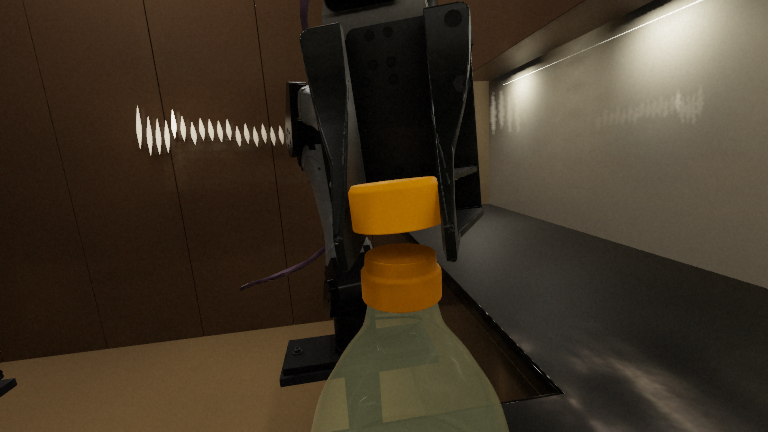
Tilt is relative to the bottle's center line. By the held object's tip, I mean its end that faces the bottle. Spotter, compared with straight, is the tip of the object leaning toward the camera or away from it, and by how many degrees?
Toward the camera, 3°
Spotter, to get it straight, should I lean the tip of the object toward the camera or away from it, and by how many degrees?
Away from the camera, 3°
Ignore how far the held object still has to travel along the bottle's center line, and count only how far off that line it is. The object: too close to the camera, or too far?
Too close
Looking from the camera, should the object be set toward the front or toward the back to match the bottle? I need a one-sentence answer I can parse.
It should be set toward the back.
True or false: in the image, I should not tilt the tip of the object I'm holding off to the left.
False
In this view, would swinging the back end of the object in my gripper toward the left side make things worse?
Yes
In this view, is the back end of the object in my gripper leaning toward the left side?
Yes
